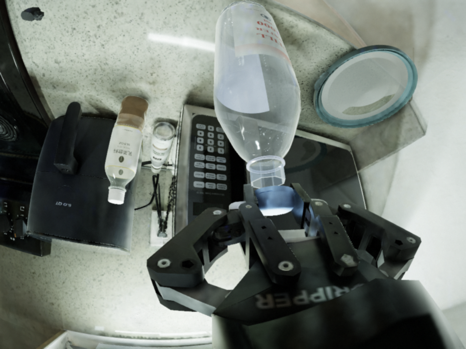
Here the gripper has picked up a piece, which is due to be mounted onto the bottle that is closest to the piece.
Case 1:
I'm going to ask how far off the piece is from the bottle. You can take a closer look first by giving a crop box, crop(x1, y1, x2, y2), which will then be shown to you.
crop(210, 130, 310, 230)
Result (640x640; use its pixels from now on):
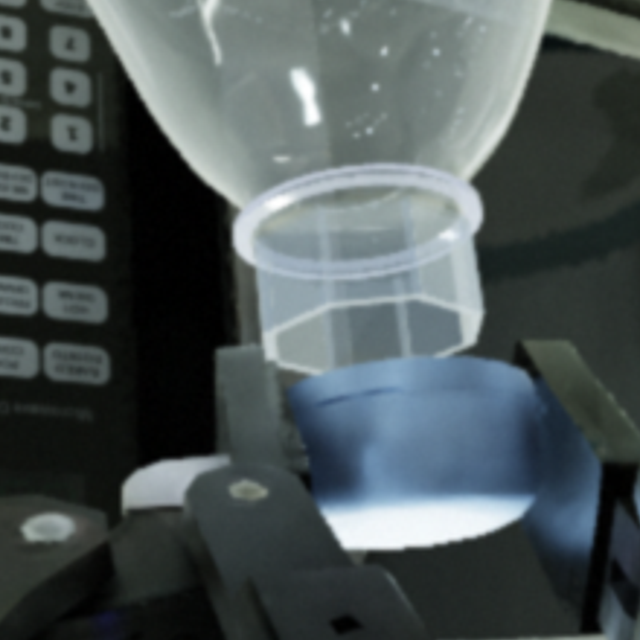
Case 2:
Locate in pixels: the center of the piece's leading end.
[400, 397]
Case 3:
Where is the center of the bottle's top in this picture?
[372, 339]
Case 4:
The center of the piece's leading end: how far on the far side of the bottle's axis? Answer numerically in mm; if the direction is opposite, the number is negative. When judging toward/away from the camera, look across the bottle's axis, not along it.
9.9
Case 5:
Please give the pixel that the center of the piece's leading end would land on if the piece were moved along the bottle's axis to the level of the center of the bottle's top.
[397, 364]
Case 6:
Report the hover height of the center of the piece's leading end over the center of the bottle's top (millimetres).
4.4
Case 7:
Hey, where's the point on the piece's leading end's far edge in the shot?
[403, 434]
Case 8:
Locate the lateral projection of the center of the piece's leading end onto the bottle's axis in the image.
[376, 375]
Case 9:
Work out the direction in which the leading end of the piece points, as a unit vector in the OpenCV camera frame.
[-0.02, -0.92, 0.39]
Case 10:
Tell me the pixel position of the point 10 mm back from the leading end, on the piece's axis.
[407, 477]
